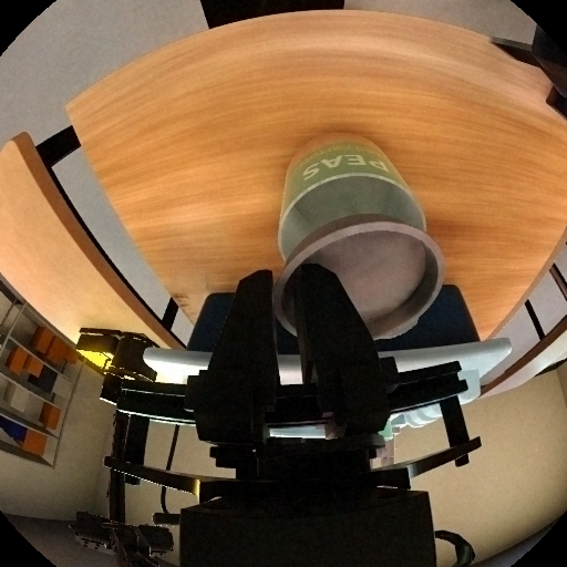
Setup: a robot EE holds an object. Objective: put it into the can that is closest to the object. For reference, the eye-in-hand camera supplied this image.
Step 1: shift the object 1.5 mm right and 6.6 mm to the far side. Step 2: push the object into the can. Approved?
Not yet. That move goes the wrong way. Tilt the object's back end 7° left, pivoting on its leading end. Move the object 1.5 mm right and 6.6 mm to the near side. Then guide it straight in.
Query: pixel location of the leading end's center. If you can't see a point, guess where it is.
[357, 279]
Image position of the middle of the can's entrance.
[354, 243]
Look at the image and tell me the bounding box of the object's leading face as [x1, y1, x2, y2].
[281, 213, 425, 323]
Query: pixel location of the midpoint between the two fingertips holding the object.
[284, 294]
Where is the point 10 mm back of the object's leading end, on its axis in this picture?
[363, 298]
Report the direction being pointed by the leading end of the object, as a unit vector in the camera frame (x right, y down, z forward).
[-0.04, -0.72, 0.69]
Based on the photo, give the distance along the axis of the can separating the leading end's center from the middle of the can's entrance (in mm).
13.9
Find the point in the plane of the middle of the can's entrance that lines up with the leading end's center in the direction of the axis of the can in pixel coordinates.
[353, 255]
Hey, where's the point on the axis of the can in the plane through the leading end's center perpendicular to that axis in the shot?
[359, 267]
